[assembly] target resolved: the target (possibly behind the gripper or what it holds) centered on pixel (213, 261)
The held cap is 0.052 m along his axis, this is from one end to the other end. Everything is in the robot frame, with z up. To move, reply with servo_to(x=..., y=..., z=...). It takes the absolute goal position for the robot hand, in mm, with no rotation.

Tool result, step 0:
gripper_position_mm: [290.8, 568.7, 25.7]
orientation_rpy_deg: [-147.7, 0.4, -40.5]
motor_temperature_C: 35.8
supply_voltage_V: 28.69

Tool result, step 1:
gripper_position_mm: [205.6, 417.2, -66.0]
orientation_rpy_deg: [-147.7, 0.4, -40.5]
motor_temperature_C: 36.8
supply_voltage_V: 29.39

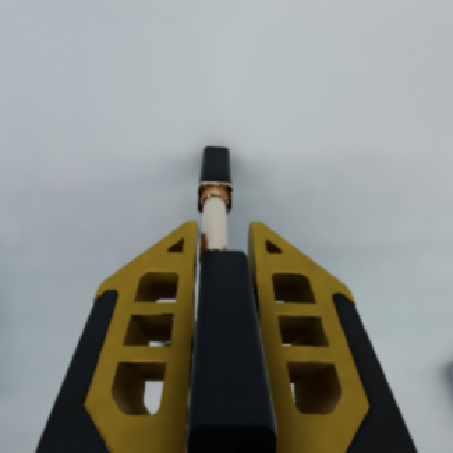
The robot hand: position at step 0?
[290.8, 568.7, 25.7]
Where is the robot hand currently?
[205.6, 417.2, -66.0]
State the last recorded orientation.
[-147.7, 0.4, -40.5]
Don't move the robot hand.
servo_to(x=205.6, y=417.2, z=-66.0)
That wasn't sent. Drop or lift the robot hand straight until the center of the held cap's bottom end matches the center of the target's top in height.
servo_to(x=205.6, y=417.2, z=-67.2)
